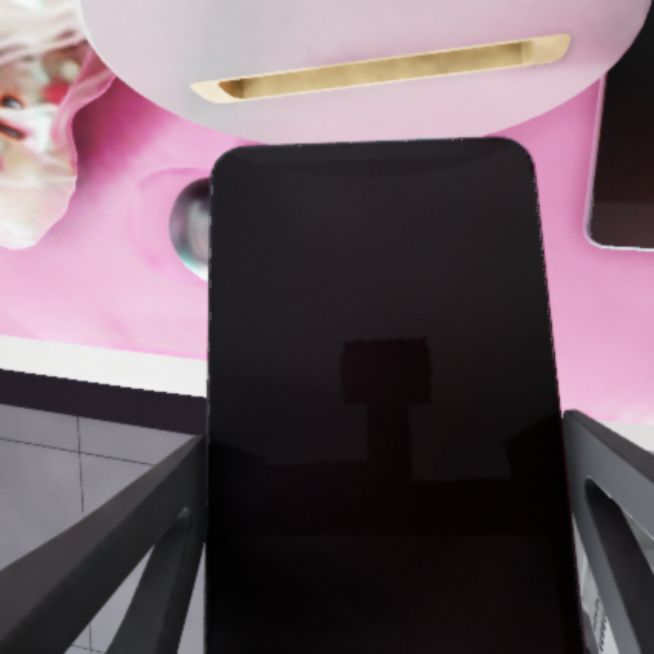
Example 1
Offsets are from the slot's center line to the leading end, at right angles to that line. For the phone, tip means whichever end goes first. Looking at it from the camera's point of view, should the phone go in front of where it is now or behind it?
behind
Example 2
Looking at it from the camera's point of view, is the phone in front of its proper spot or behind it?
front
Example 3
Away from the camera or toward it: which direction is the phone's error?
Toward the camera.
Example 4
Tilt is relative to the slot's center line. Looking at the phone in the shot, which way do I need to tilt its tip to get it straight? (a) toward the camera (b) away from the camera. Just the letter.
a
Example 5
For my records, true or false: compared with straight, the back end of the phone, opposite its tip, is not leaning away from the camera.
True
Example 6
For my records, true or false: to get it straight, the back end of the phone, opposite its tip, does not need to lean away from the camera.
False
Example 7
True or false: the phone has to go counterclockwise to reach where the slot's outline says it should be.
True.
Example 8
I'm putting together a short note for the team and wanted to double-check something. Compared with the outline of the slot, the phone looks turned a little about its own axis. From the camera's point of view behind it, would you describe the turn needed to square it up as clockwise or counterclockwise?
Counterclockwise
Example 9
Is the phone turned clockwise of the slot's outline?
Yes.
